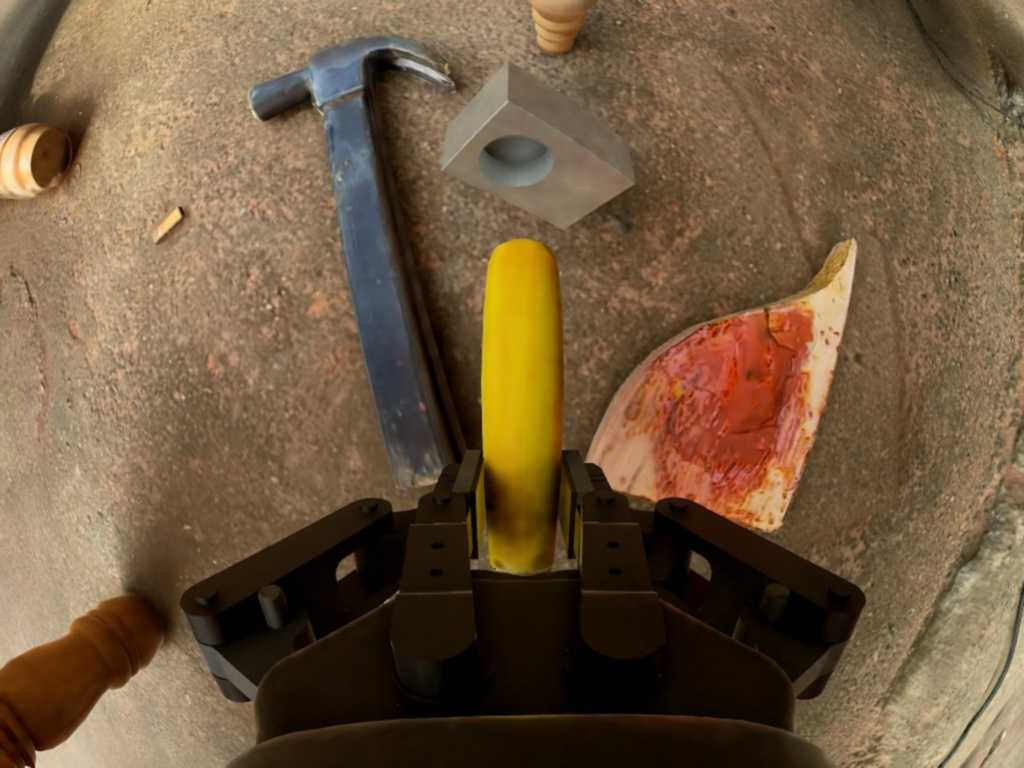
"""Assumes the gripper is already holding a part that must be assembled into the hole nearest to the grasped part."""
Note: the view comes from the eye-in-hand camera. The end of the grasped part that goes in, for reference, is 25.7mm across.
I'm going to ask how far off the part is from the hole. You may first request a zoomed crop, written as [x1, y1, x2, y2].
[220, 60, 740, 580]
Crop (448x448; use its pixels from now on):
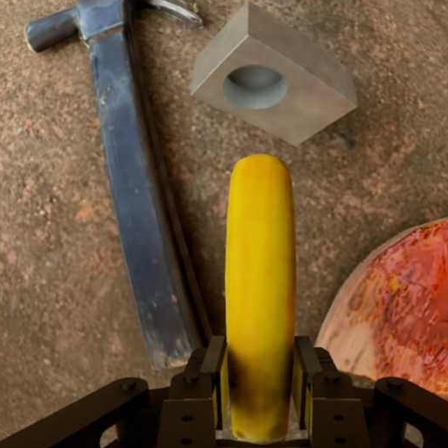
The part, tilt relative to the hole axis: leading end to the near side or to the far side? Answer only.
Near side
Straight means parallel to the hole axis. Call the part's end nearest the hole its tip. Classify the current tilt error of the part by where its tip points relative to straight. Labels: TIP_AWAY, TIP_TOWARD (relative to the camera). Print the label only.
TIP_TOWARD
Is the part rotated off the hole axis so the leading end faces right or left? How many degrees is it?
0.3° right
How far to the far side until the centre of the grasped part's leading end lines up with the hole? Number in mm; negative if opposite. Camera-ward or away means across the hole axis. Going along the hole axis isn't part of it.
-11.0
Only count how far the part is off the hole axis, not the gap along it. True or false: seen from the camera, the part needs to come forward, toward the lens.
True
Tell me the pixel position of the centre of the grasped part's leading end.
(261, 160)
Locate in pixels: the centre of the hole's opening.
(255, 88)
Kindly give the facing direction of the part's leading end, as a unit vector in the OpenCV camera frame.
[0.01, -0.99, 0.14]
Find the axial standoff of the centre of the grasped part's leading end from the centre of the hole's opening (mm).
32.6
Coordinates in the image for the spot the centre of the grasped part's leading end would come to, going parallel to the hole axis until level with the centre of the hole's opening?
(260, 104)
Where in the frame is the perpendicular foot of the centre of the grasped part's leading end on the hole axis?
(255, 144)
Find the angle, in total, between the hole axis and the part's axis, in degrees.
9.8
